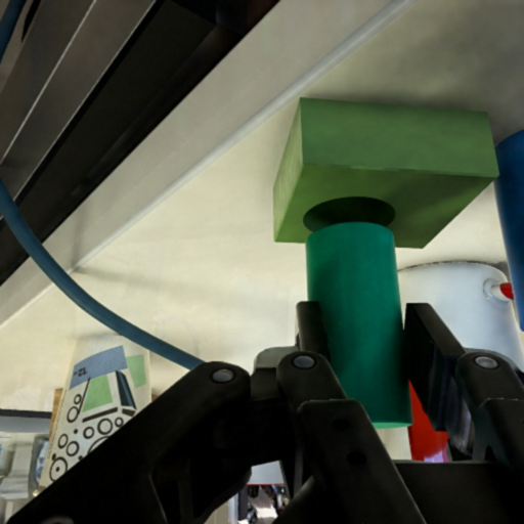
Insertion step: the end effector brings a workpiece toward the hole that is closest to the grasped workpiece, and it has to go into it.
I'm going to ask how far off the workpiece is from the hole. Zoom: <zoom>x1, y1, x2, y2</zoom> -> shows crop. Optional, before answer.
<zoom>220, 140, 510, 430</zoom>
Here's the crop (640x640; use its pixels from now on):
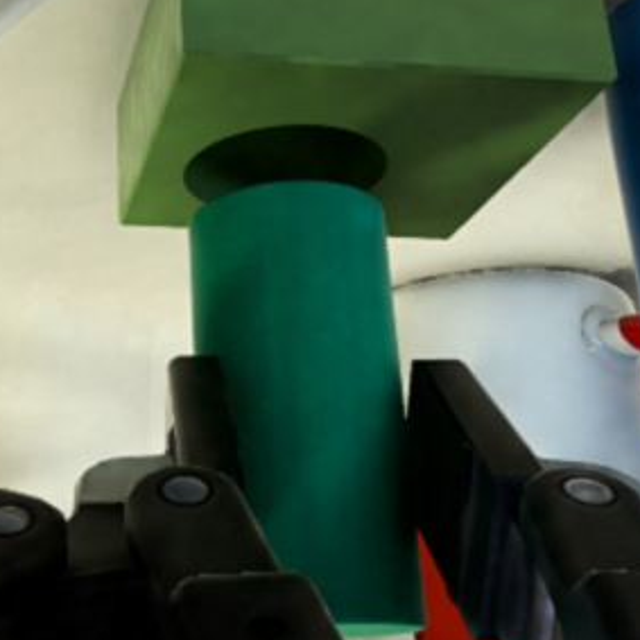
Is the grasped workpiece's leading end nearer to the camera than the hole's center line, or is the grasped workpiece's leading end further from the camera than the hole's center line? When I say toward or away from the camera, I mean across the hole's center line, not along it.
Further
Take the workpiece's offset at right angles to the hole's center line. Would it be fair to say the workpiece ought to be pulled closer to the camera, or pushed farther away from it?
pulled
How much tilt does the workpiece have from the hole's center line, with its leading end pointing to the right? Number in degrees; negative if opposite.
0
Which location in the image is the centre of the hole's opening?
(284, 173)
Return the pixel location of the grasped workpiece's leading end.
(284, 219)
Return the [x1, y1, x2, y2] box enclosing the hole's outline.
[183, 124, 387, 214]
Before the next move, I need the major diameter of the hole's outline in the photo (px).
205 px
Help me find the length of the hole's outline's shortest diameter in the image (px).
88 px
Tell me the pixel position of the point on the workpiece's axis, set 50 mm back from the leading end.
(308, 551)
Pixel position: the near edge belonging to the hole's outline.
(280, 125)
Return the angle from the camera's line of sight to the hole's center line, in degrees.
64°
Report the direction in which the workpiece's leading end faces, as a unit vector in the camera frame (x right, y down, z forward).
[-0.01, -0.93, 0.36]
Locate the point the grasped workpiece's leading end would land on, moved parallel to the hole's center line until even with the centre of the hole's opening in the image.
(282, 187)
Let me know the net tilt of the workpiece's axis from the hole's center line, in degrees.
1°
